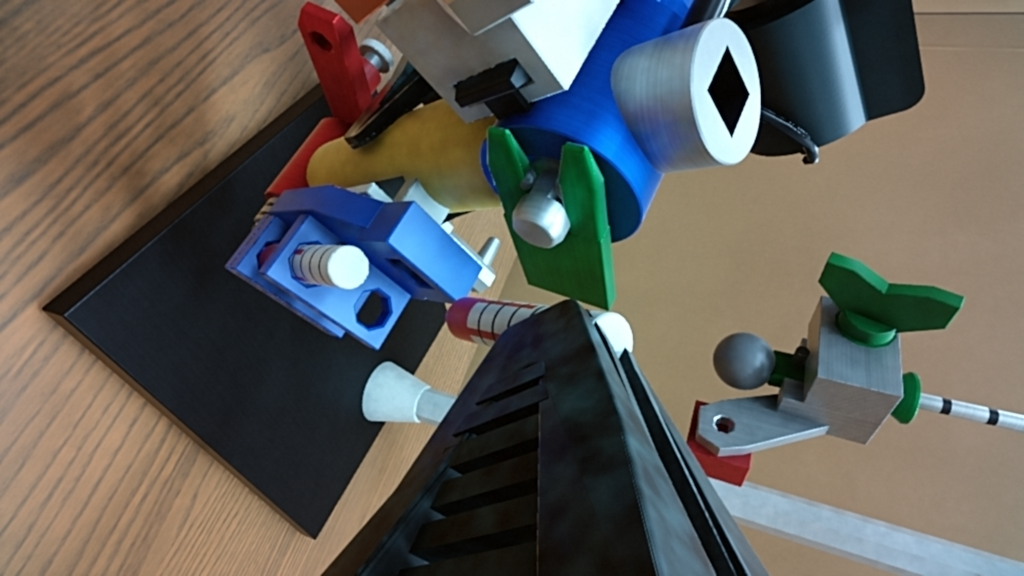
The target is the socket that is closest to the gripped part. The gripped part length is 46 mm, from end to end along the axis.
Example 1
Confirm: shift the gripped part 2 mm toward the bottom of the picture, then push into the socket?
Not yet. Tilt the gripped part's tail end 11° to the far side, pivoting on its leading end. Then make that move, and push it straight in.
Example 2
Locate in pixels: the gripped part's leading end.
x=459, y=317
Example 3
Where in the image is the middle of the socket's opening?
x=373, y=309
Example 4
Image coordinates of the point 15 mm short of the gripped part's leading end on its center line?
x=496, y=324
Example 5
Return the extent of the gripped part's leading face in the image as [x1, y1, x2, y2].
[442, 298, 476, 335]
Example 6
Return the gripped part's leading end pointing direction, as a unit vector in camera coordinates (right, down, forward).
[-0.53, -0.04, 0.84]
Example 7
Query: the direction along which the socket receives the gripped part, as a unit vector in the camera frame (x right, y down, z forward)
[-0.68, -0.07, 0.73]
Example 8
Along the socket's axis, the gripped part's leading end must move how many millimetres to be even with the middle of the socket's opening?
35 mm
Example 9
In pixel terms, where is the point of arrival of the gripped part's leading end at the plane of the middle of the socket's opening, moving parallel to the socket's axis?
x=375, y=302
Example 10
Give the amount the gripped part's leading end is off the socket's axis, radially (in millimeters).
2 mm
